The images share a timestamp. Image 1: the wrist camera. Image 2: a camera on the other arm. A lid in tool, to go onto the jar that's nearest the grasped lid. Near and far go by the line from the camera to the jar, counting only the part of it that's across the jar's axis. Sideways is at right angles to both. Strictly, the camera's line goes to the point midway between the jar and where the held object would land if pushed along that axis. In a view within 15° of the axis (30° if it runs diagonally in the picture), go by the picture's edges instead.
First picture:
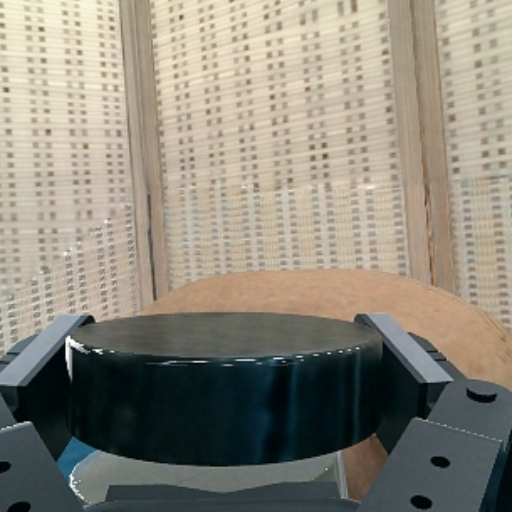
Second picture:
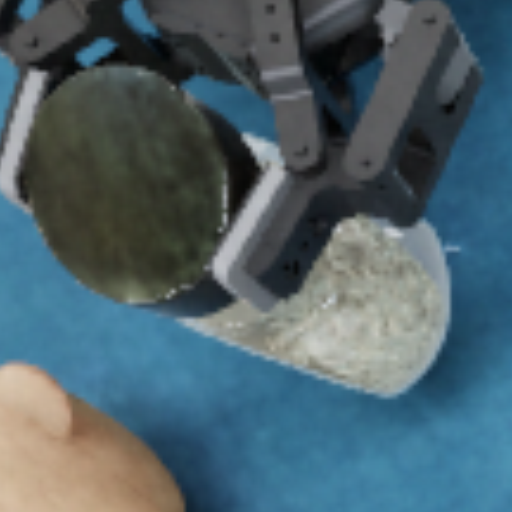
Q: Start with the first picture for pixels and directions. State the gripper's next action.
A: Tilt the lid's tail end 5.3° left, pivoting on its leading end. Move the lid 5 mm left and 3 mm farther from the camera. Then guide it straight on.
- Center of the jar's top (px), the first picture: (207, 453)
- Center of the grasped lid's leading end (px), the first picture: (225, 411)
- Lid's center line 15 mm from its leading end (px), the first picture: (225, 340)
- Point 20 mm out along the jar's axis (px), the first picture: (199, 360)
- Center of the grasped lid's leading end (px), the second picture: (173, 208)
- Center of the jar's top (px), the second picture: (207, 233)
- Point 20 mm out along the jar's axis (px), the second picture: (161, 212)
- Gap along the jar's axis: 9 mm
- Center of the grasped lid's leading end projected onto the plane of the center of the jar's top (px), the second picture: (194, 218)
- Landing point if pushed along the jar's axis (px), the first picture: (229, 455)
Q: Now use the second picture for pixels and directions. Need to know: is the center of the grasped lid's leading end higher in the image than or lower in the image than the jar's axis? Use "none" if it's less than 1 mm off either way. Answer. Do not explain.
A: Higher
